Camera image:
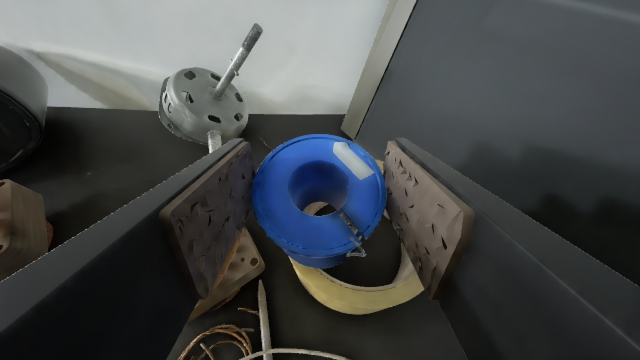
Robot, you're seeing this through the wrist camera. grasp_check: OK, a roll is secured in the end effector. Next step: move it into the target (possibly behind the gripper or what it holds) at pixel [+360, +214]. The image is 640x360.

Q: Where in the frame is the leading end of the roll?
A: (319, 220)

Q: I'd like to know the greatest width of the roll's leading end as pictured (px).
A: 89 px

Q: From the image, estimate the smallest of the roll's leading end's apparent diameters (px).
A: 87 px

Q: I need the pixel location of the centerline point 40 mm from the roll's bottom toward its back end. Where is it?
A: (318, 190)

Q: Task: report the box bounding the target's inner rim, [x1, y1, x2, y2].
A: [295, 165, 428, 287]

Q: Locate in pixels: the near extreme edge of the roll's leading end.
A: (309, 267)

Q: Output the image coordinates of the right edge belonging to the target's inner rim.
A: (428, 227)

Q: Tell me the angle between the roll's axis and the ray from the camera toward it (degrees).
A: 16°

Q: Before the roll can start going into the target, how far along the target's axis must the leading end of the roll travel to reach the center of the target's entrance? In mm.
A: 8 mm

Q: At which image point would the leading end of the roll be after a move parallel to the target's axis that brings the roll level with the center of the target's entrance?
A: (320, 226)

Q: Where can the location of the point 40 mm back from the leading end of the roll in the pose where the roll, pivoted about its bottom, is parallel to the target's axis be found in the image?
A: (318, 178)

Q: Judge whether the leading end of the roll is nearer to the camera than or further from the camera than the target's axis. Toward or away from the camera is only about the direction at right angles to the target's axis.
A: Nearer

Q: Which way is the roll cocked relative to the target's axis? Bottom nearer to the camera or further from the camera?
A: Further

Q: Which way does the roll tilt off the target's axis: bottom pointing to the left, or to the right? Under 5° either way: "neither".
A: neither

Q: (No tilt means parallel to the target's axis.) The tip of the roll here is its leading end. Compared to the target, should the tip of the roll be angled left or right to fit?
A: Right.
